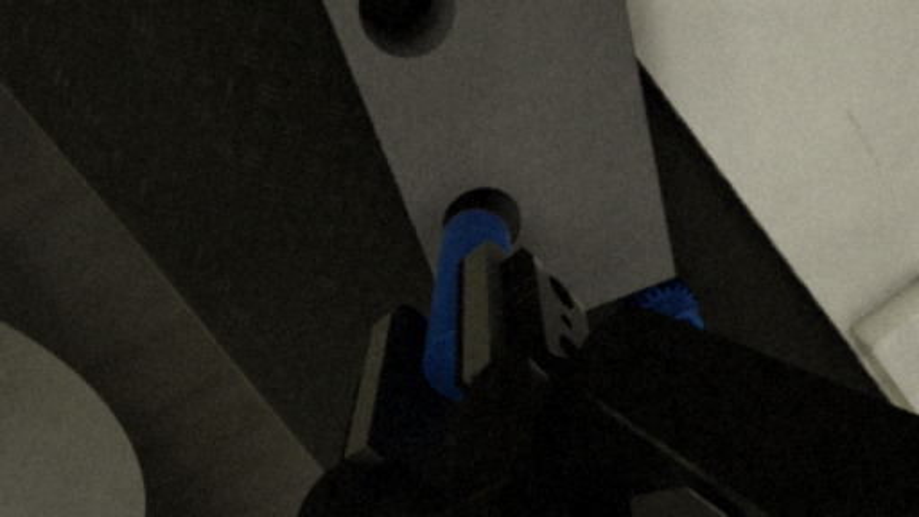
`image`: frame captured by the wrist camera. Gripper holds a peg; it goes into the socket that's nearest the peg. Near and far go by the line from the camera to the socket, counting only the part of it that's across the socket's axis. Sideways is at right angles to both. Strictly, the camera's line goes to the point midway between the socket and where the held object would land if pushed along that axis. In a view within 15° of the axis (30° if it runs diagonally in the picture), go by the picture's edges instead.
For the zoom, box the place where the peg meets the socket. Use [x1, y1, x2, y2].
[370, 130, 570, 330]
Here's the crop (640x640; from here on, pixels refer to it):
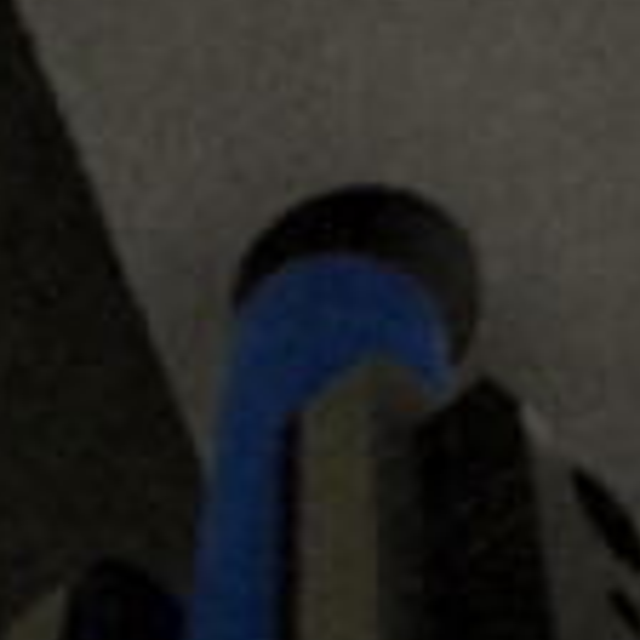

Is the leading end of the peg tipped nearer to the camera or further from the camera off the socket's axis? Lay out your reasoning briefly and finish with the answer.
Leading end at (339, 348)
10 mm back along its center line: (335, 414)
If it were straight, that would be at (368, 413)
The difference has a component of 11.2 px nearer to the camera
At about 12.15 px/mm, that's 11.2 / 12.15 = 0.9 mm
Its rear end leans asin(0.9 / 10) = 5° that way, so its leading end points further from the camera
=> Further

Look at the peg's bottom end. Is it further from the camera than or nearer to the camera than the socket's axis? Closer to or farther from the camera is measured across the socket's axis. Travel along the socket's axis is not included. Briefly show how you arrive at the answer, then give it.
Leading end at (339, 348), socket at (356, 305)
Gap along the axis ≈ 10.3 mm
Pushed straight in, it lands at (313, 288)
Its miss has a component of 33.8 px nearer to the camera
Scale that way ≈ 11.23 px/mm
Offset = 33.8 / 11.23 = 3.0 mm
=> Nearer

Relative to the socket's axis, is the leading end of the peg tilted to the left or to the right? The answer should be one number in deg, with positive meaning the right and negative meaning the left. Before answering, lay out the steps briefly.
Leading end at (339, 348)
10 mm back along its center line: (335, 414)
If it were straight, that would be at (368, 413)
The difference has a component of 30.1 px to the left
At about 14.26 px/mm, that's 30.1 / 14.26 = 2.1 mm
Its rear end leans asin(2.1 / 10) = 12° that way, so its leading end points to the right
=> 12

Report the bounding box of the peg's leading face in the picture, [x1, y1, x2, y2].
[232, 250, 448, 443]

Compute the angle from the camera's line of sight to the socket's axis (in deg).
29°

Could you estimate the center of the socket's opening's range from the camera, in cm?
17.9 cm
